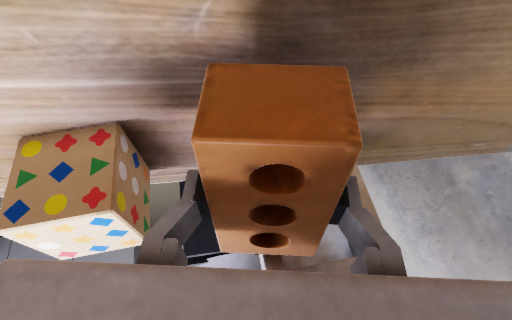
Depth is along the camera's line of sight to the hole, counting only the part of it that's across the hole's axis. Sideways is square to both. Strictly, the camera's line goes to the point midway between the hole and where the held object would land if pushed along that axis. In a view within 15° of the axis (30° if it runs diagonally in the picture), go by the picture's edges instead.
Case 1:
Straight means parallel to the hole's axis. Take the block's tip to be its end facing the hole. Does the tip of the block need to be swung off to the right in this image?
No.

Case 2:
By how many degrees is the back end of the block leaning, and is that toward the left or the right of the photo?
2°, toward the left.

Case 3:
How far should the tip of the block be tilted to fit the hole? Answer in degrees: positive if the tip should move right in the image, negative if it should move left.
-2°

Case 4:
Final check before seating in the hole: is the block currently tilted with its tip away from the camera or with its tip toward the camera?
It is tilted with its tip 5° toward the camera.

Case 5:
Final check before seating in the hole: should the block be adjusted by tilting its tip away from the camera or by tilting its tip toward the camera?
It should be adjusted by tilting its tip 5° away from the camera.

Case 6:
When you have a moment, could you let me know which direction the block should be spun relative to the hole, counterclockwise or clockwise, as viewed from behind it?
Counterclockwise

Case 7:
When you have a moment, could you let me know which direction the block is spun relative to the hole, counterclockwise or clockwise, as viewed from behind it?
Clockwise

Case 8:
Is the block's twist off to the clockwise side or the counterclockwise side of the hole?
clockwise

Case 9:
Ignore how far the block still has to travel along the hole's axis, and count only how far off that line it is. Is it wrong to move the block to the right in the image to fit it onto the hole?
No

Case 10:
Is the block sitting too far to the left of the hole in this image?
Yes

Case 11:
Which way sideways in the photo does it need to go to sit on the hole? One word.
right

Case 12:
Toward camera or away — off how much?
13.1 mm toward the camera.

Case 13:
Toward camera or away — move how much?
13.1 mm away from the camera.

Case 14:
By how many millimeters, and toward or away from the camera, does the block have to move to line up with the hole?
13.1 mm away from the camera.
